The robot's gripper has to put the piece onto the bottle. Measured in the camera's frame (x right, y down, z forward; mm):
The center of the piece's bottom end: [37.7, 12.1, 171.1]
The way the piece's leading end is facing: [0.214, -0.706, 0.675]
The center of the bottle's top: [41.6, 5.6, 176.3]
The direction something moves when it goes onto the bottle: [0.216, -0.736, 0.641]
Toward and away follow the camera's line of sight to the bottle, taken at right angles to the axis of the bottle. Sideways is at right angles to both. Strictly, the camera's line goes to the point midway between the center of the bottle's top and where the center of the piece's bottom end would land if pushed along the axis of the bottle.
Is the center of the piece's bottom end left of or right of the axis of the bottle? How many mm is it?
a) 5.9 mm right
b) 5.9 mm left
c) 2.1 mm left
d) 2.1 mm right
c

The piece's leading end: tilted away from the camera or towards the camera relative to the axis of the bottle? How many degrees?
3° away

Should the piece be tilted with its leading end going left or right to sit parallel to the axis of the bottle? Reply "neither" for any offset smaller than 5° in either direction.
neither
